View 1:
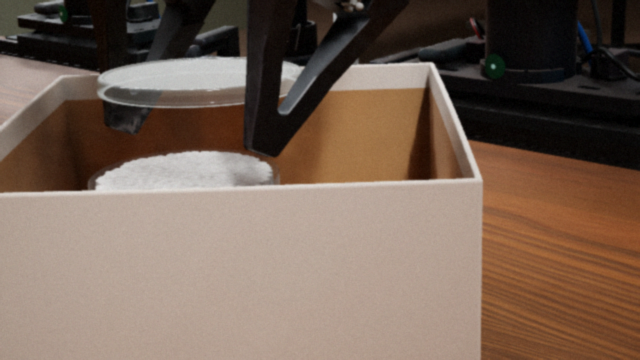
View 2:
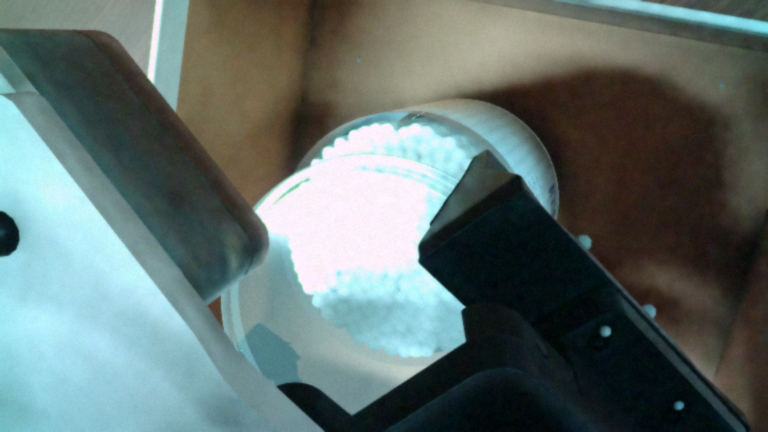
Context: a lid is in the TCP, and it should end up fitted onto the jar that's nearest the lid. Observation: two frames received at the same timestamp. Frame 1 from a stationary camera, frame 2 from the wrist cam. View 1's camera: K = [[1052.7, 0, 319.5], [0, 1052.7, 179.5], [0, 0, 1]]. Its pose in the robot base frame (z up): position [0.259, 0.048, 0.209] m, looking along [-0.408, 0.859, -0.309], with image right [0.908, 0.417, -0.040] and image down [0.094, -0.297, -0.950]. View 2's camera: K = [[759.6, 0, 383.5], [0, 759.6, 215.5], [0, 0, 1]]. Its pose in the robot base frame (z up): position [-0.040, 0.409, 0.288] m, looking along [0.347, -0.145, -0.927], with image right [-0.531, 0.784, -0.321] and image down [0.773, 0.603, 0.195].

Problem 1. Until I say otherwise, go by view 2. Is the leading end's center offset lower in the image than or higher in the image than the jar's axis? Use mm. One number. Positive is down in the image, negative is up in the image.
9.7
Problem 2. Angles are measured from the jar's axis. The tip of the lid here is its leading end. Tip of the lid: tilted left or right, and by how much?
Left by 2.8°
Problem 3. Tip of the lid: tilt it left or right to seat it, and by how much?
Right by 2.8°
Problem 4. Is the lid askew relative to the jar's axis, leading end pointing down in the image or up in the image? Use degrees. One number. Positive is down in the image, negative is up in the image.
-1.4
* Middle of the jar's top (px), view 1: (184, 175)
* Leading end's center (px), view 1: (201, 88)
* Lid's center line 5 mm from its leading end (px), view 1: (201, 75)
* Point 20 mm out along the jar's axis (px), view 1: (180, 126)
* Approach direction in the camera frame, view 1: [0.04, 0.95, 0.31]
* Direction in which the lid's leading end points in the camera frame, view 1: [0.02, 0.97, 0.26]
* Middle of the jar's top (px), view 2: (397, 243)
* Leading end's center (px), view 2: (376, 313)
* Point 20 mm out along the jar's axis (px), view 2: (374, 260)
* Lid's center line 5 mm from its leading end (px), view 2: (370, 320)
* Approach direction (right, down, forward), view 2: [0.32, -0.20, 0.93]
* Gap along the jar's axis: 33.6 mm
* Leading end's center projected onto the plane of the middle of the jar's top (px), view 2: (414, 277)
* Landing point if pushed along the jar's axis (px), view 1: (208, 169)
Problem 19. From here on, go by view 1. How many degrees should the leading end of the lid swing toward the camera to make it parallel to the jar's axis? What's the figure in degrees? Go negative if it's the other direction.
-2.8
